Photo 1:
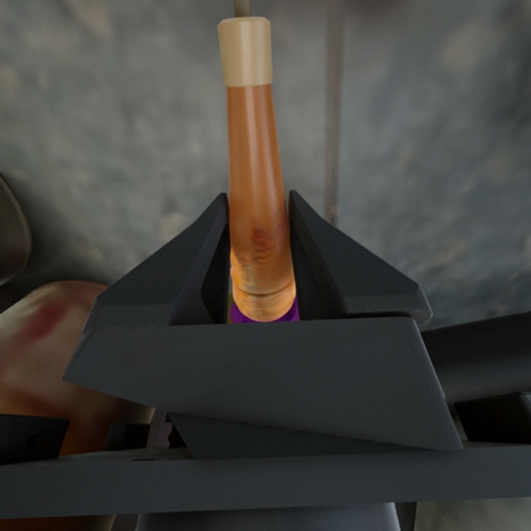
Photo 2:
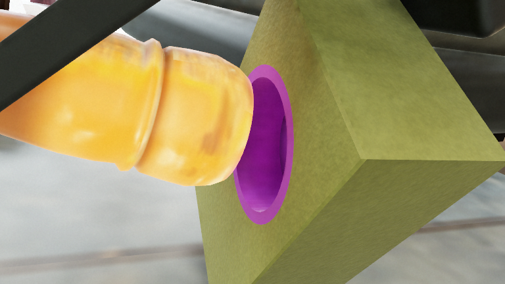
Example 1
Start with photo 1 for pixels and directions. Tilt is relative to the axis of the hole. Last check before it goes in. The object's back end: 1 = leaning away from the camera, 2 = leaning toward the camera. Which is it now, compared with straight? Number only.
2
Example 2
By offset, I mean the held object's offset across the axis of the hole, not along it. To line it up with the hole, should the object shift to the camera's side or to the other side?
the other side
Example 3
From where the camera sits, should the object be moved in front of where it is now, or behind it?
behind
